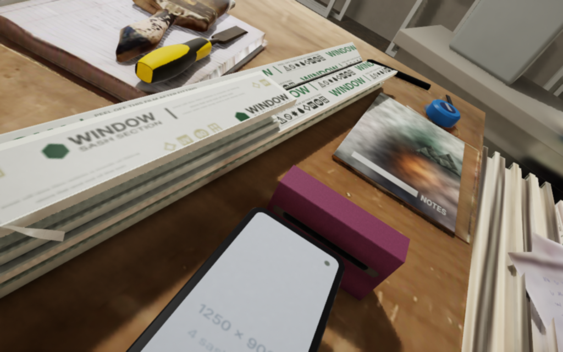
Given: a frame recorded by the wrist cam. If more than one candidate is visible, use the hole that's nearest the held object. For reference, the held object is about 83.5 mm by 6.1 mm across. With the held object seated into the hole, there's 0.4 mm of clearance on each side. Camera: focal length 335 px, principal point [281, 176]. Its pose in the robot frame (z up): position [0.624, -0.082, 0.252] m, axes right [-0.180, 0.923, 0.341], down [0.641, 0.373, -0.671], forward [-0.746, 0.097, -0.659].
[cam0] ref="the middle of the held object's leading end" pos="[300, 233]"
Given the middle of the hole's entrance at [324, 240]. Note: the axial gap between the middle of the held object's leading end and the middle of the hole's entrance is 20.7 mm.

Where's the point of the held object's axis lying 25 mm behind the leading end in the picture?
[288, 253]

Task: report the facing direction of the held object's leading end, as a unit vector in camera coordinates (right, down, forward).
[0.37, -0.43, 0.82]

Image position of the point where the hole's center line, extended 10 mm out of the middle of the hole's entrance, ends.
[320, 248]

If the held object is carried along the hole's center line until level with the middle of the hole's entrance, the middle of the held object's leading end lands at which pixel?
[310, 217]

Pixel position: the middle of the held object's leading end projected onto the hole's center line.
[315, 257]

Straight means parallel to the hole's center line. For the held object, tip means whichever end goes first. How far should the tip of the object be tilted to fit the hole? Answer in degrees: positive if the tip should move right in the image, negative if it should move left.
+2°

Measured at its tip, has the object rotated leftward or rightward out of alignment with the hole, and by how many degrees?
Leftward, 2°

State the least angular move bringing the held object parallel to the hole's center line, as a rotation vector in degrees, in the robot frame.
[2, 7, -1]

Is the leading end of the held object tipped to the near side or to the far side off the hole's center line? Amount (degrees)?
7° to the far side

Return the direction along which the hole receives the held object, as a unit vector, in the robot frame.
[-0.96, 0.29, 0.00]

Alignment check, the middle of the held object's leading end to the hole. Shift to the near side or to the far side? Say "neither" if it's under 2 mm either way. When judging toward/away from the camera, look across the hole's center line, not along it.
far side

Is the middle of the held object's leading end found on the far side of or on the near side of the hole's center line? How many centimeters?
1.58 cm to the near side

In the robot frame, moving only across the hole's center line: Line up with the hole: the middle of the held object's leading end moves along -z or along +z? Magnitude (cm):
1.42 cm -z
